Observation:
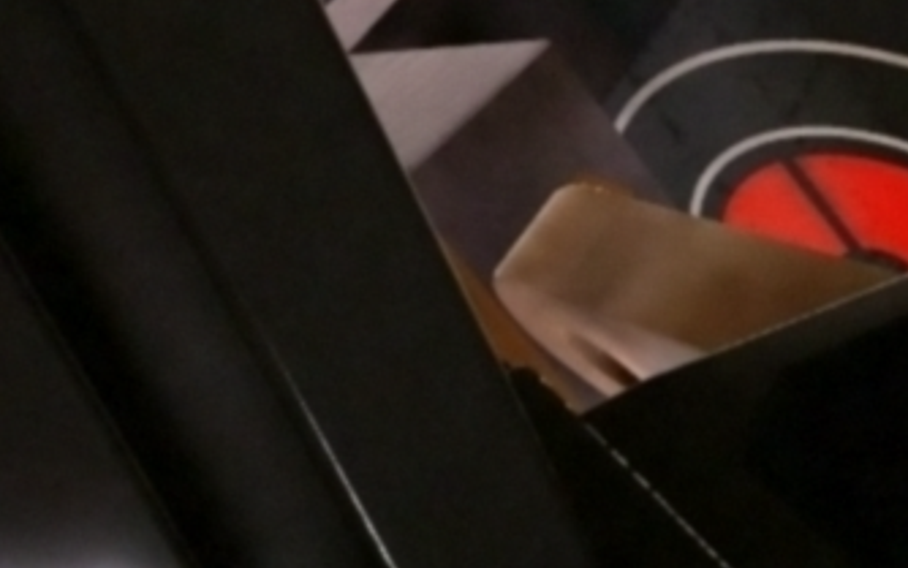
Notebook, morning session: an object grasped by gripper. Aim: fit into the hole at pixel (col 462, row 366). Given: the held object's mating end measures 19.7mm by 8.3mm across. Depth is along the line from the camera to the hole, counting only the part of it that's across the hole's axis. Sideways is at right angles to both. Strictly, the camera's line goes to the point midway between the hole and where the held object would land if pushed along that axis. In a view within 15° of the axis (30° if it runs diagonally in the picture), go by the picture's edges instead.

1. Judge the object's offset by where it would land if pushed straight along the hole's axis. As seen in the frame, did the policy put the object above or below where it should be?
Above
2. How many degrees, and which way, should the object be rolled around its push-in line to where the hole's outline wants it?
8° clockwise.
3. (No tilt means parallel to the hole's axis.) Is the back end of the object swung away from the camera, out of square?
Yes
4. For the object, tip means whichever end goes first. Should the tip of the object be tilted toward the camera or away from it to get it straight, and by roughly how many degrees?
Away from the camera, 6°
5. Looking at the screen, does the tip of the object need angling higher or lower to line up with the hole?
Lower
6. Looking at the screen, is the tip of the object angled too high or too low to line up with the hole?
Too high
